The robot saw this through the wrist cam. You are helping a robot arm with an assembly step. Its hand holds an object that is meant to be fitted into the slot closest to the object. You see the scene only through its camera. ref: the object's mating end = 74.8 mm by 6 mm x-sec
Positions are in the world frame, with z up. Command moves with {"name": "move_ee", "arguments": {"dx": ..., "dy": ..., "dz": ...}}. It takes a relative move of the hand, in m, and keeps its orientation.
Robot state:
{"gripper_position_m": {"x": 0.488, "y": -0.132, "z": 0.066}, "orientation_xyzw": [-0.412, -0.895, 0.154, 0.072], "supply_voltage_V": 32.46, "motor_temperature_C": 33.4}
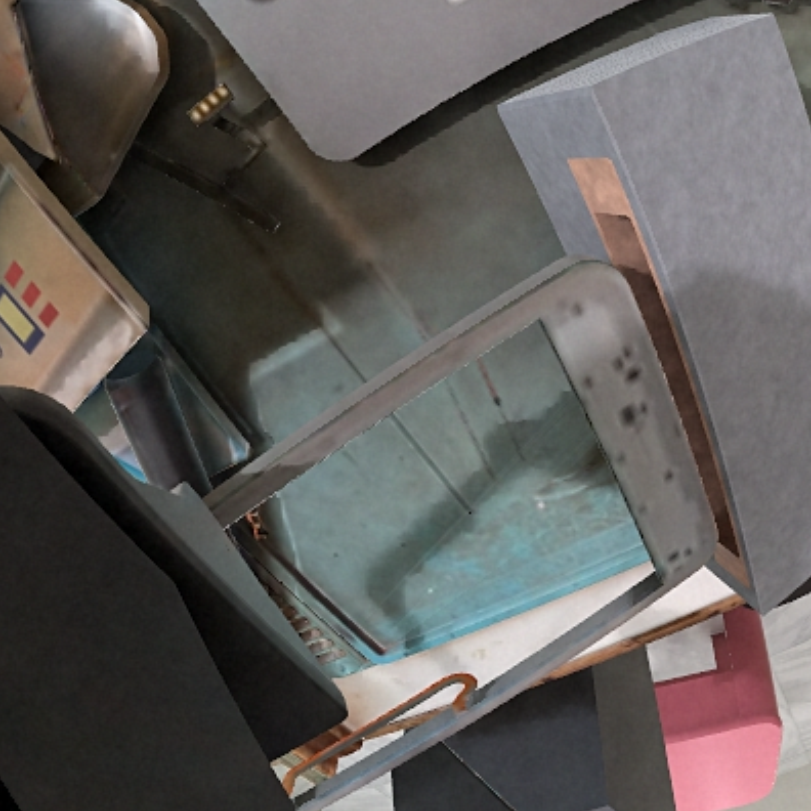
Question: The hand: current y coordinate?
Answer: -0.132 m
